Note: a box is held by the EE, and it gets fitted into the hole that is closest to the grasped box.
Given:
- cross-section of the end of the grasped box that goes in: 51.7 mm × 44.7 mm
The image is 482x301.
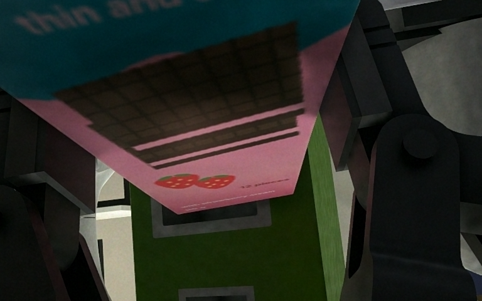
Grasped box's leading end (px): (228, 155)
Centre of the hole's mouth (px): (204, 175)
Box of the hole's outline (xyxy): [156, 120, 258, 226]
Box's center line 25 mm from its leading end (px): (223, 139)
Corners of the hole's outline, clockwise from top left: (156, 139), (248, 120), (258, 215), (163, 226)
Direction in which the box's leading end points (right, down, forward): [0.05, 0.27, 0.96]
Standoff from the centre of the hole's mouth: 15.5 mm
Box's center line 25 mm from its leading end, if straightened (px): (201, 149)
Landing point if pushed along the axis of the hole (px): (241, 159)
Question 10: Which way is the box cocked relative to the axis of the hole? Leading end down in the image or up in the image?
Down
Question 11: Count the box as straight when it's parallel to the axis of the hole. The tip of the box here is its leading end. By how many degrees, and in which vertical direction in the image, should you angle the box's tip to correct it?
12° up
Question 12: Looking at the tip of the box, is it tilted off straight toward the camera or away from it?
Away
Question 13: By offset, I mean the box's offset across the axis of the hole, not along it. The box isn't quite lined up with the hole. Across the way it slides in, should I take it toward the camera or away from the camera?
away
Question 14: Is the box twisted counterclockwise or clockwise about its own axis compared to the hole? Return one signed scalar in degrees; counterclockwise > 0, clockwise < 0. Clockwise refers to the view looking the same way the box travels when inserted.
5
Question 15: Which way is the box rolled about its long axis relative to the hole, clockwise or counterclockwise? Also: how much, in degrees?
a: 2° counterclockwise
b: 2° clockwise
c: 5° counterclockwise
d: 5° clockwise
c
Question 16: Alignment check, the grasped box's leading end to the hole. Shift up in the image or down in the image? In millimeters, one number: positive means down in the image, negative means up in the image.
10.8
